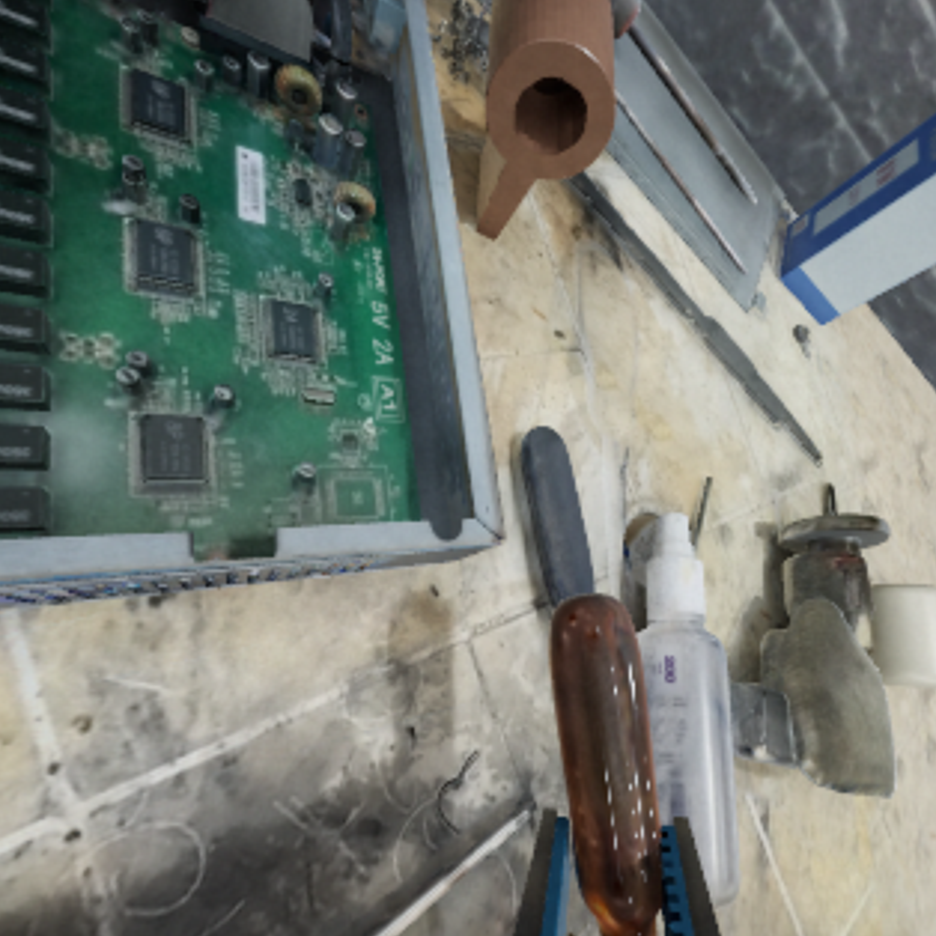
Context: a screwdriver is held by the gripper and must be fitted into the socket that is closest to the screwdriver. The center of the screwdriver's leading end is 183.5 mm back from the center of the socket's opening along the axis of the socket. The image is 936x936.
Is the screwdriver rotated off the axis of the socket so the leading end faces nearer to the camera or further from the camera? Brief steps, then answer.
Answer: If it were straight, the screwdriver would be seen about 83° from end-on
It's seen about 86° from end-on
Its tail end leans 86 - 83 = 3° further from the camera, so its leading end points nearer to the camera
Final answer: nearer
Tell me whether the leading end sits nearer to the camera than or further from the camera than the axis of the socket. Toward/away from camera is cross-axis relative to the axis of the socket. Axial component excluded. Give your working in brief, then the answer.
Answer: Leading end at [585, 594], socket at [550, 119]
Gap along the axis ≈ 183.5 mm
Pushed straight in, it lands at [580, 107]
Its miss has a component of 11.3 px nearer to the camera
Scale that way ≈ 2.83 px/mm
Offset = 11.3 / 2.83 = 4.0 mm
Final answer: nearer
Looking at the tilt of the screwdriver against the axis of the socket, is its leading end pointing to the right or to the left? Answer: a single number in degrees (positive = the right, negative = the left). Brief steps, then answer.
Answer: Leading end at [585, 594]
50 mm back along its center line: [610, 793]
If it were straight, that would be at [587, 797]
The difference has a component of 23.3 px to the right
At about 4.02 px/mm, that's 23.3 / 4.02 = 5.8 mm
Its tail end leans asin(5.8 / 50) = 7° that way, so its leading end points to the left
Final answer: -7
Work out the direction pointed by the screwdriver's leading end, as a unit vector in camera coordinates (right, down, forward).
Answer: [-0.11, -0.97, 0.23]
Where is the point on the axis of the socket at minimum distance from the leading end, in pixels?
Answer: [544, 595]
